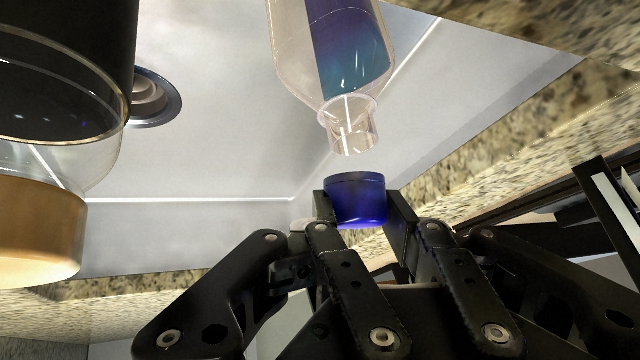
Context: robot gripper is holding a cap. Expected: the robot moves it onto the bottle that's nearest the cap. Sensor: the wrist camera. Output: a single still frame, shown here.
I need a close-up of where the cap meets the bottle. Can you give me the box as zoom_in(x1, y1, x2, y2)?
zoom_in(280, 90, 440, 250)
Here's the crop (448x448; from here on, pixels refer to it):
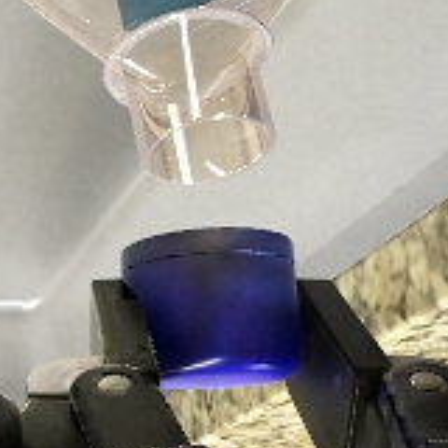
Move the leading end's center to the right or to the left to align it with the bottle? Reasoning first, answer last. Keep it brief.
Leading end at (205, 249), bottle at (208, 151)
Gap along the axis ≈ 18.0 mm
Pushed straight on, it lands at (186, 161)
Its miss has a component of 23.2 px to the left
Scale that way ≈ 5.46 px/mm
Offset = 23.2 / 5.46 = 4.2 mm
Final answer: right
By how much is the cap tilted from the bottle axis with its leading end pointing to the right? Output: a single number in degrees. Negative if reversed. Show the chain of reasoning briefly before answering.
Leading end at (205, 249)
20 mm back along its center line: (213, 361)
If it were straight, that would be at (229, 356)
The difference has a component of 16.4 px to the left
At about 5.86 px/mm, that's 16.4 / 5.86 = 2.8 mm
Its rear end leans asin(2.8 / 20) = 8° that way, so its leading end points to the right
Final answer: 8
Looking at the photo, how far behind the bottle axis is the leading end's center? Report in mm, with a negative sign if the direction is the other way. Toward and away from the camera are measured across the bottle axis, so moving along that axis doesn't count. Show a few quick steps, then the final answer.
Leading end at (205, 249), bottle at (208, 151)
Gap along the axis ≈ 18.0 mm
Pushed straight on, it lands at (186, 161)
Its miss has a component of 5.3 px away from the viewer
Scale that way ≈ 2.55 px/mm
Offset = 5.3 / 2.55 = 2.1 mm
Final answer: 2.1
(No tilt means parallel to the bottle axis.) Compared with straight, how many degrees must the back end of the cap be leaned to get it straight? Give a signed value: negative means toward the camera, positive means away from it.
-8°
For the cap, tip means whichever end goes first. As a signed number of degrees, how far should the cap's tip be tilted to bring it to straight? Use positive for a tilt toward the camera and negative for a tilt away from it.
-8°
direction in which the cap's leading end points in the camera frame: [-0.04, -0.97, 0.24]
